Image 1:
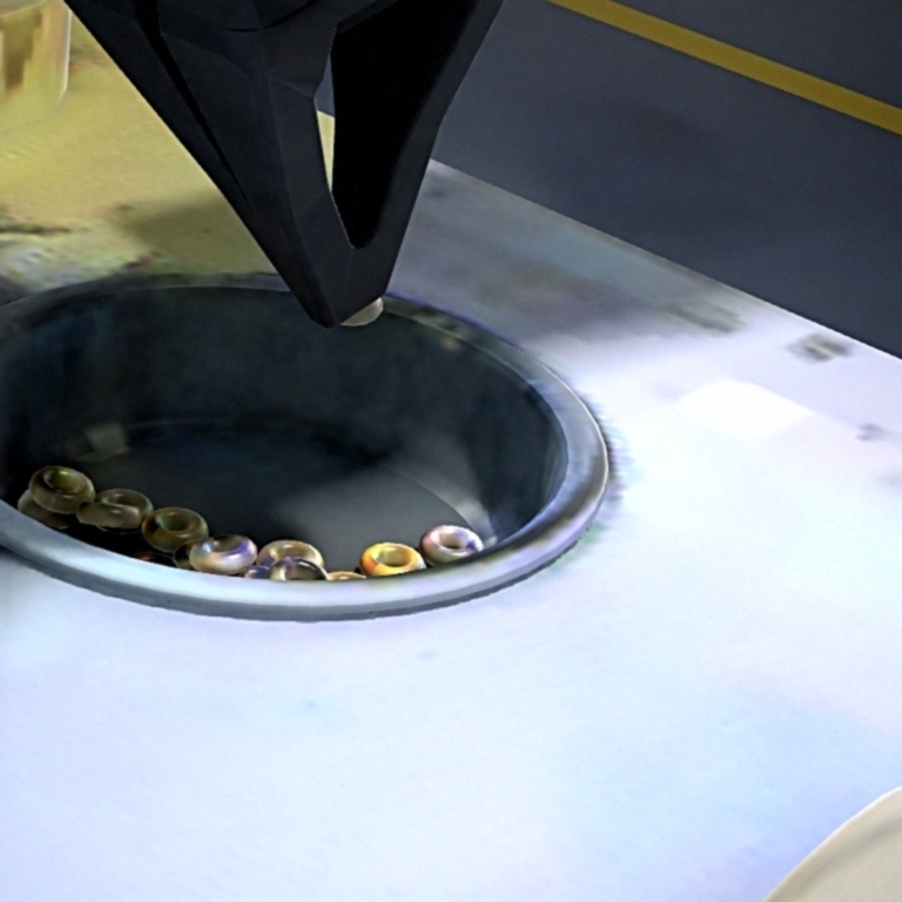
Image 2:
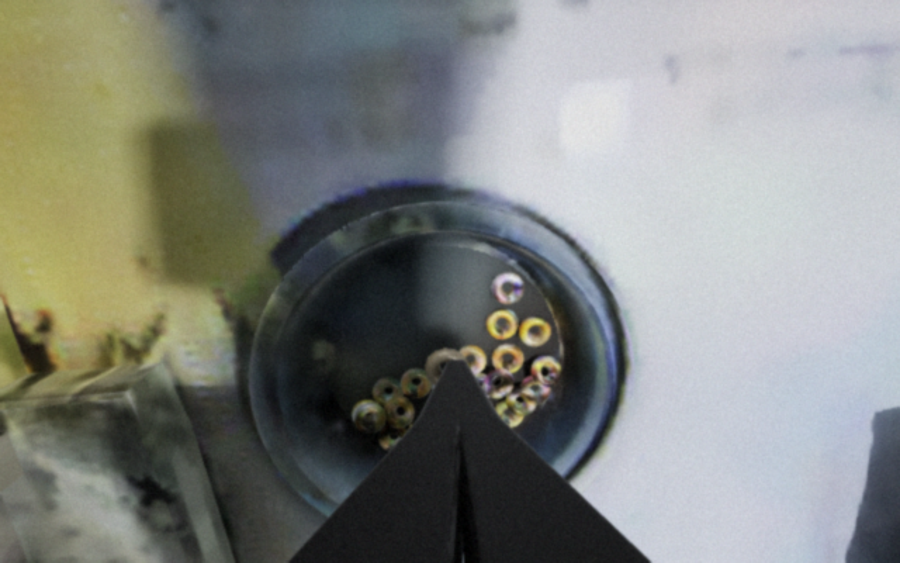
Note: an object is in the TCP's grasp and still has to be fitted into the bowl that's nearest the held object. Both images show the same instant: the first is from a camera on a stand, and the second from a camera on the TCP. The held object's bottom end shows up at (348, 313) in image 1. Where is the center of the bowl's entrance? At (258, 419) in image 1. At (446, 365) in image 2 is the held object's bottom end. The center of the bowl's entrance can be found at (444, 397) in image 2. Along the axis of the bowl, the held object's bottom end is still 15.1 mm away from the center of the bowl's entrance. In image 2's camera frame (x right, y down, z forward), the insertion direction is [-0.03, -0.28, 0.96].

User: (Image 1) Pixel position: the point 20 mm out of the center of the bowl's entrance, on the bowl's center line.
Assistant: (269, 311)
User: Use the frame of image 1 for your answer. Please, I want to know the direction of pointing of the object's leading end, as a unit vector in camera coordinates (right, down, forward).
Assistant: [-0.08, 0.87, 0.48]
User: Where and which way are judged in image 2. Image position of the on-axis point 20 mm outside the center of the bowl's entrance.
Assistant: (445, 437)
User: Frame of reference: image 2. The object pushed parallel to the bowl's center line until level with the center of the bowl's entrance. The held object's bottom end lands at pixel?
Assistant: (445, 342)
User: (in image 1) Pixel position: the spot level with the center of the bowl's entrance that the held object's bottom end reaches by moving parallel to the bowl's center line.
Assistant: (339, 392)
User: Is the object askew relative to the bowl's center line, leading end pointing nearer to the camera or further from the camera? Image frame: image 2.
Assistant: nearer
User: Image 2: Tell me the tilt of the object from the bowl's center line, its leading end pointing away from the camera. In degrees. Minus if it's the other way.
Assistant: -2
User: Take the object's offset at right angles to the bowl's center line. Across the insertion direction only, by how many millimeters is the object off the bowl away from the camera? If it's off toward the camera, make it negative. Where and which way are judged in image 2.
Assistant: -18 mm
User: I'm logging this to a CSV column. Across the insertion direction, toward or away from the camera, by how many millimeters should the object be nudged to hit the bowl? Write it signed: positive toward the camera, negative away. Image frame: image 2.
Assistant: -18
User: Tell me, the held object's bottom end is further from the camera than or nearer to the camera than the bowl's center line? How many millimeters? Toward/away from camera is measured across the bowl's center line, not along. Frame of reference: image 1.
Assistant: further, 13 mm
